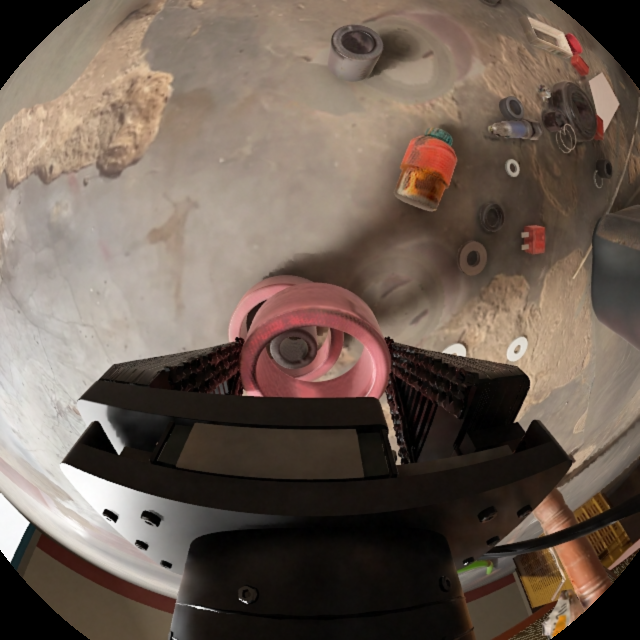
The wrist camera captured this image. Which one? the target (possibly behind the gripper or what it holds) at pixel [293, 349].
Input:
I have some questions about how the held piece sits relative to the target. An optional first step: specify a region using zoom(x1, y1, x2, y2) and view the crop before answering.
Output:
zoom(210, 250, 440, 480)
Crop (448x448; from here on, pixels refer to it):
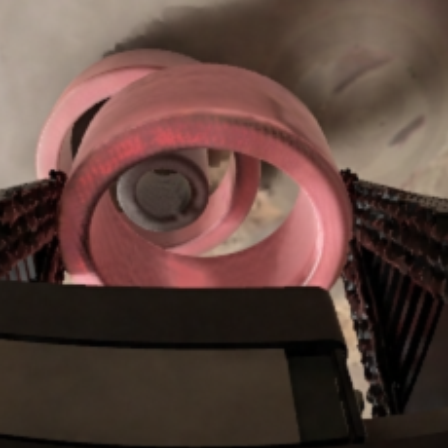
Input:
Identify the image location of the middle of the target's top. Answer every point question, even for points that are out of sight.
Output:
(163, 194)
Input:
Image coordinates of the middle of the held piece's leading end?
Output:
(204, 181)
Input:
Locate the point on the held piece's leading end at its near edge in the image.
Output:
(208, 61)
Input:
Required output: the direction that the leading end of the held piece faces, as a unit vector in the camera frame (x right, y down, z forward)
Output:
[-0.02, -0.48, 0.88]
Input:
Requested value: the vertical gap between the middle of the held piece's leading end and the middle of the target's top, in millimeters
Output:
9.7 mm
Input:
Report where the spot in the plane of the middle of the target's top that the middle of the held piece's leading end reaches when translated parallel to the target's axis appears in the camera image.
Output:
(203, 165)
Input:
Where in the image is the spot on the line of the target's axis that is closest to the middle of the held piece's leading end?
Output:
(161, 211)
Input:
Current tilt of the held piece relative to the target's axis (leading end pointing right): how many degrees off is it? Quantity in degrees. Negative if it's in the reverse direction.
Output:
+1.2
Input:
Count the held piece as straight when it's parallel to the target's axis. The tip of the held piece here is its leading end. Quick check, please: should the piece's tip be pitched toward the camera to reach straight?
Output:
No
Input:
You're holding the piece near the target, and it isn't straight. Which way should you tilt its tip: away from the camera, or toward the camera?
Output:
away
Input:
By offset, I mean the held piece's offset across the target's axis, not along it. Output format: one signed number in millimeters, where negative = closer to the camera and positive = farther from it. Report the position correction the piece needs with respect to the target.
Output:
9.8
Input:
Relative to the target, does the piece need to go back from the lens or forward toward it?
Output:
Back from the lens, 9.8 mm.
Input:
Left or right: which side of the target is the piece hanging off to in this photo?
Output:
right
